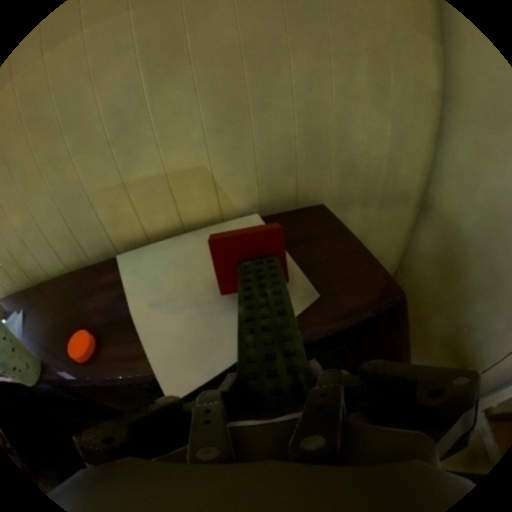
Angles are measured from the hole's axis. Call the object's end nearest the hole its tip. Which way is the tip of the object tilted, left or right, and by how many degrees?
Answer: Right, 6 degrees
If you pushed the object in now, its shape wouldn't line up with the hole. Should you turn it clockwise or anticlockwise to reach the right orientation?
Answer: Turn it clockwise.
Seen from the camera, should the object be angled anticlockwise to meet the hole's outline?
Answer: No
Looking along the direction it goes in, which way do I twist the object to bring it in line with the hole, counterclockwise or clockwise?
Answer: Twist it 3° clockwise.
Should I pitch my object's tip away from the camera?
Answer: Yes.
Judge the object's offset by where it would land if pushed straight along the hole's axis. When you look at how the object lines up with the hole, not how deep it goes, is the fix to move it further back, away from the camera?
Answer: Yes
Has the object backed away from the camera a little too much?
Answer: No
